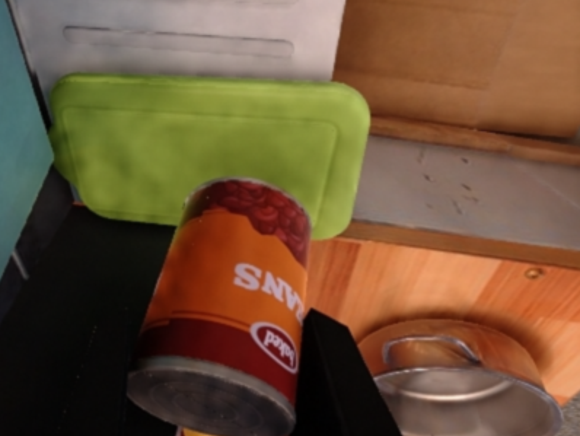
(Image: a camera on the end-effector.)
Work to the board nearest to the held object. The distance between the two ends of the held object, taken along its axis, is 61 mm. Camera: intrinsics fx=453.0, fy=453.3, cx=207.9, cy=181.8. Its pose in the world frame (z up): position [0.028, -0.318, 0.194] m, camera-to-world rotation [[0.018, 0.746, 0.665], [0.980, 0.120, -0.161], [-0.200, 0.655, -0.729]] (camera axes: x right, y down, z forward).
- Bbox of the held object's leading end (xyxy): [183, 175, 312, 261]
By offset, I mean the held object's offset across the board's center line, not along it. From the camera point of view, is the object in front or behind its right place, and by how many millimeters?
In front, 9.4 mm
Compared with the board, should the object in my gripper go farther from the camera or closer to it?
It should go farther from the camera.
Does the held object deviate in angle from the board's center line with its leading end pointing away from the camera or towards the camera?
Towards
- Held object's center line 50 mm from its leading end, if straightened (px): [219, 359]
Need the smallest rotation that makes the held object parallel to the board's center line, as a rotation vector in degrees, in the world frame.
[-2, -4, 0]
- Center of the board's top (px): [192, 169]
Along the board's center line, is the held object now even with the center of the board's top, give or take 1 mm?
No
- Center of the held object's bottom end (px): [246, 222]
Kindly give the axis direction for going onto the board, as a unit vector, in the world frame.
[0.00, 0.00, -1.00]
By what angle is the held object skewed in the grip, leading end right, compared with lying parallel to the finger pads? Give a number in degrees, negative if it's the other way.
18
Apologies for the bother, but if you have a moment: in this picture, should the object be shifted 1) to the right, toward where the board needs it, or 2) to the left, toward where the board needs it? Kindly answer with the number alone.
2
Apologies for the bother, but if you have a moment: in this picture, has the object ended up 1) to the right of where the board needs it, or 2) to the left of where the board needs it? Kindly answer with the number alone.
1
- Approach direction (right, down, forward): [0.20, -0.65, 0.73]
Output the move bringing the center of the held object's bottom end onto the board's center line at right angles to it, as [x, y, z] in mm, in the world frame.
[4.4, -25.8, 0.0]
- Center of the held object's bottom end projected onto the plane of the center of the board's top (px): [256, 169]
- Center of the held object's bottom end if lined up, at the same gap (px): [174, 221]
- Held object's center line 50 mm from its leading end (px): [214, 364]
